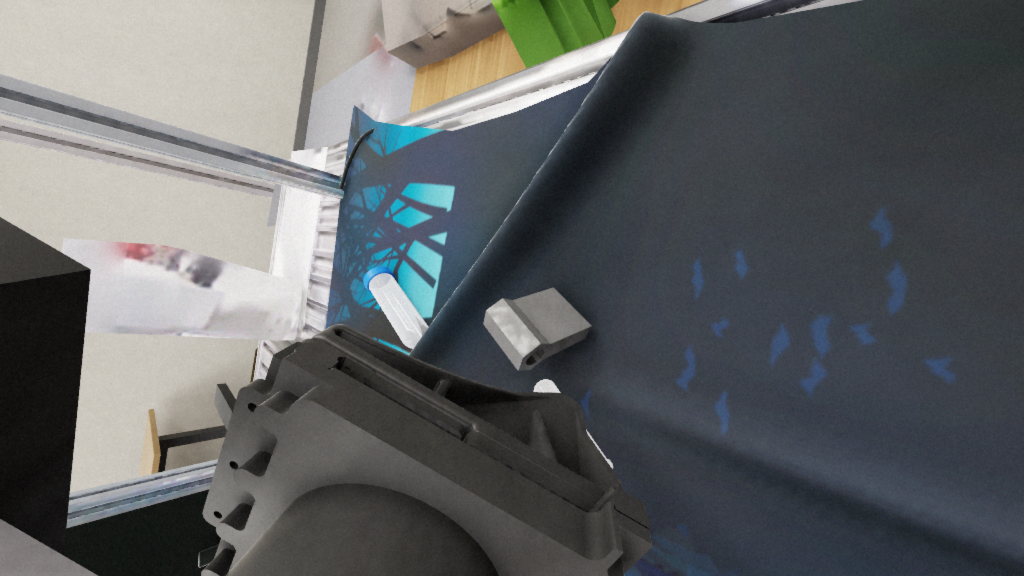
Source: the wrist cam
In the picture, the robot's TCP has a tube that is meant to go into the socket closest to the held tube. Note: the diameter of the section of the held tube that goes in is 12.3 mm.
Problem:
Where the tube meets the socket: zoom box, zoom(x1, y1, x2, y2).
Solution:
zoom(470, 330, 570, 430)
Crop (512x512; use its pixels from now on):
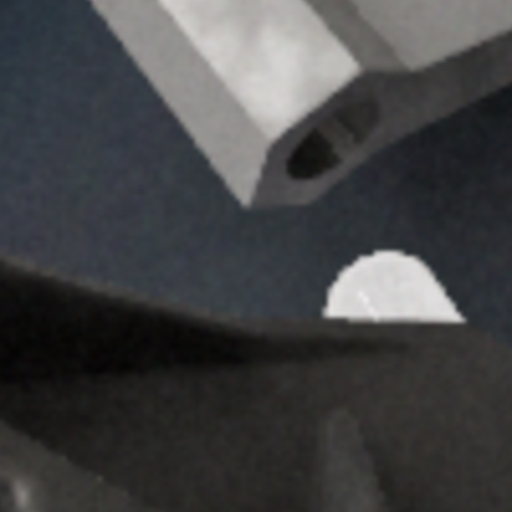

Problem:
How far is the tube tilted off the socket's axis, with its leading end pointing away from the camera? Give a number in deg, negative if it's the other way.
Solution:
15

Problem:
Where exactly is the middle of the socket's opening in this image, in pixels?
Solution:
[334, 140]

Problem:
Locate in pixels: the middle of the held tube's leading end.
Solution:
[360, 273]

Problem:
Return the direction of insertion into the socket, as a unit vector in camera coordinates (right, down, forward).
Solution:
[-0.56, -0.63, 0.55]

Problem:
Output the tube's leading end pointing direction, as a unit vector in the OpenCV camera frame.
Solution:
[-0.42, -0.52, 0.75]

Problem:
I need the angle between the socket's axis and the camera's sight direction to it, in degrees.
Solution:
68

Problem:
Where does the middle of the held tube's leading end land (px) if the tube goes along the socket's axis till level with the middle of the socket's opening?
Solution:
[286, 177]

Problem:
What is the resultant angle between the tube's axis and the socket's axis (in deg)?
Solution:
16
